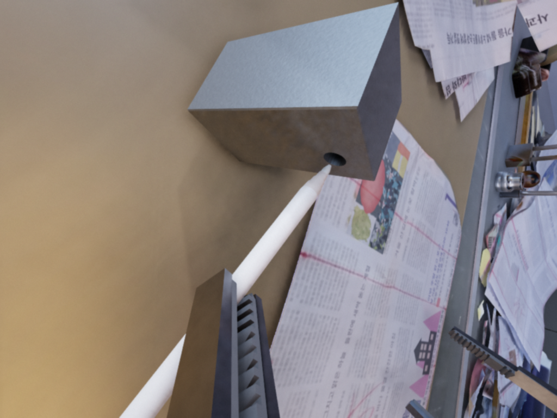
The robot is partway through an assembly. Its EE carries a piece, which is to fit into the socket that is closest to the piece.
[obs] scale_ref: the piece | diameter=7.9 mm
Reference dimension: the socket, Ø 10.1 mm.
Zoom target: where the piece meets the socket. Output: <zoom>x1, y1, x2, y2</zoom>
<zoom>260, 110, 370, 220</zoom>
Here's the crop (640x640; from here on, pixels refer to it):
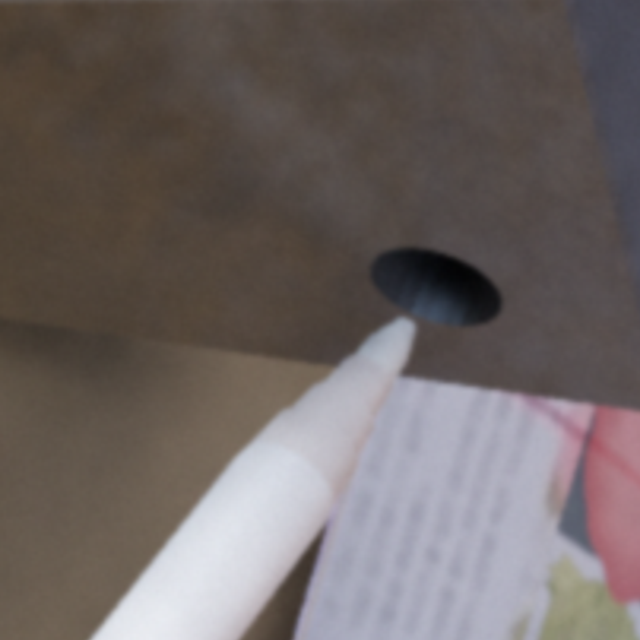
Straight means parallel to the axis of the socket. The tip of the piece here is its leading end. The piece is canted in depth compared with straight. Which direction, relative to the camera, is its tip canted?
Away from the camera
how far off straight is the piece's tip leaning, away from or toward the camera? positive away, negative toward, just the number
+10°
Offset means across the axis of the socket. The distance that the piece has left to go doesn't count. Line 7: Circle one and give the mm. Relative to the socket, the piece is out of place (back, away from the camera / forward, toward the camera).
Back, away from the camera, 3 mm
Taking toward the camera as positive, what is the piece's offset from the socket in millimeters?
-3 mm
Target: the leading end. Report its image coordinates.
[408, 322]
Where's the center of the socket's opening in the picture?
[435, 288]
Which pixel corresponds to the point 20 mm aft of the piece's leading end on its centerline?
[266, 509]
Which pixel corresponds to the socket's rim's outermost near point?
[448, 255]
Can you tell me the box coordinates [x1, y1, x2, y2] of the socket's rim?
[370, 248, 502, 326]
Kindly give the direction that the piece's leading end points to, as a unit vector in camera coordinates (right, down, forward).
[0.58, -0.73, 0.36]
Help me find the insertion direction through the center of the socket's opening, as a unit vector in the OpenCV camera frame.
[0.39, -0.89, 0.23]
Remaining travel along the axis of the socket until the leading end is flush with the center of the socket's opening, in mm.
2 mm
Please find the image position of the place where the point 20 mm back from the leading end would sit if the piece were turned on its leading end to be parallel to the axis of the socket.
[316, 555]
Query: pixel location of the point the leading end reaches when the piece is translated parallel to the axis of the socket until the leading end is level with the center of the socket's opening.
[417, 301]
